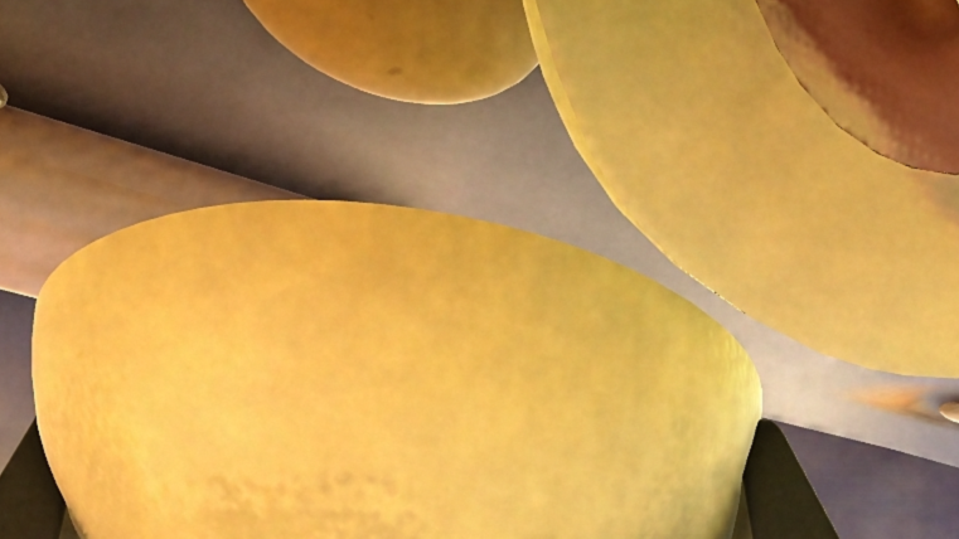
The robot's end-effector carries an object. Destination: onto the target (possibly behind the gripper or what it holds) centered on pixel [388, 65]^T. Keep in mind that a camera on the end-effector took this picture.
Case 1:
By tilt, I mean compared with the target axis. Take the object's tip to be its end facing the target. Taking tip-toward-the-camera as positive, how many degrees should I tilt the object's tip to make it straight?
3 degrees

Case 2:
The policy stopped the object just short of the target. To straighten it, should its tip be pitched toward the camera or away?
Its tip should be pitched toward the camera.

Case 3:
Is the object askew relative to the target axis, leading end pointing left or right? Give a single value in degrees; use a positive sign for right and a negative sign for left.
-1

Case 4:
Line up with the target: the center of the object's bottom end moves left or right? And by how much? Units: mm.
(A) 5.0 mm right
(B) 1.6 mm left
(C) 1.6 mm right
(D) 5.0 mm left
D

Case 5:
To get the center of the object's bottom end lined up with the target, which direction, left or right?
left

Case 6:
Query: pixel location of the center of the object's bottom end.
(409, 379)

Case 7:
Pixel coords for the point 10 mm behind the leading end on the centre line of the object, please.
(403, 480)

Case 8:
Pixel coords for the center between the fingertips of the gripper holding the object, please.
(406, 429)

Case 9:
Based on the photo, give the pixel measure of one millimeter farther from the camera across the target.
5.4

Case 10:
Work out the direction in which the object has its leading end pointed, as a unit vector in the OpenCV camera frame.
[0.05, -0.83, 0.56]

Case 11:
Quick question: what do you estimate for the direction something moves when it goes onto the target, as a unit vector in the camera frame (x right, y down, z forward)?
[0.08, -0.85, 0.51]

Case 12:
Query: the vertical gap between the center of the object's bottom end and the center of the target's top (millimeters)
35.9 mm

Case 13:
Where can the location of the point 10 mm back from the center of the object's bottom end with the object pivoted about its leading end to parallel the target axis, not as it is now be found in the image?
(400, 482)

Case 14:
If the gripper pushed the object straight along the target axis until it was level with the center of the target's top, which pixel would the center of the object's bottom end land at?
(434, 69)

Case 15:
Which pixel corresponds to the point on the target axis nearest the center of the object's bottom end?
(356, 374)
